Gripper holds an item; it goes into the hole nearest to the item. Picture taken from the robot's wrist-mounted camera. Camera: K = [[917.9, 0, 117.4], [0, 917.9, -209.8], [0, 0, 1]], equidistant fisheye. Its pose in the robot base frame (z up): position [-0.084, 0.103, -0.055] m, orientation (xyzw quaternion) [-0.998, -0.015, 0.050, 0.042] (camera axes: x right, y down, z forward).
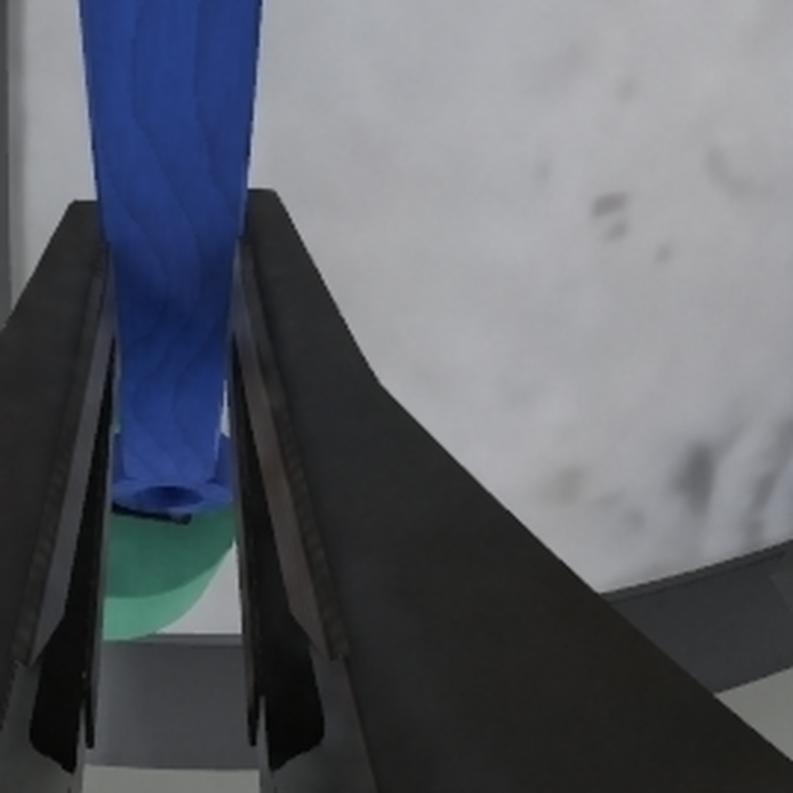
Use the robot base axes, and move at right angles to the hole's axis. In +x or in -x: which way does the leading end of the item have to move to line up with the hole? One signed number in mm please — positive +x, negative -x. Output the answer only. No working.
-8.1
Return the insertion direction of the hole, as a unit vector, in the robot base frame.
[-0.10, -0.88, -0.47]
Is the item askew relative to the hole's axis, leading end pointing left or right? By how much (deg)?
6° right
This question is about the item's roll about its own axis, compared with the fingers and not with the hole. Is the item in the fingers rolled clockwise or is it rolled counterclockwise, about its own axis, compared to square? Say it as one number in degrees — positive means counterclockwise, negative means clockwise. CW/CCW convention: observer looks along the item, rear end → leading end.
-3
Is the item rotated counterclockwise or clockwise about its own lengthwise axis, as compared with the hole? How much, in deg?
4° counterclockwise
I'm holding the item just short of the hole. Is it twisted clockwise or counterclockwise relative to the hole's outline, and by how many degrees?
Counterclockwise, 4 degrees.
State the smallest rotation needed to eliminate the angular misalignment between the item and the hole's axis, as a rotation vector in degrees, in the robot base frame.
[-4, 4, -6]
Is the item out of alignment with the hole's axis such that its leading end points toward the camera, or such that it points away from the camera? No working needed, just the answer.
away
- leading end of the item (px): (170, 490)
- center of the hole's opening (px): (123, 486)
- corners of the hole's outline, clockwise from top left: (66, 451), (189, 471), (182, 520), (55, 500)
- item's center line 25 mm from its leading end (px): (171, 442)
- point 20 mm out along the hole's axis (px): (134, 443)
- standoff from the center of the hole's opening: 3.0 mm
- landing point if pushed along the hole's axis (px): (168, 496)
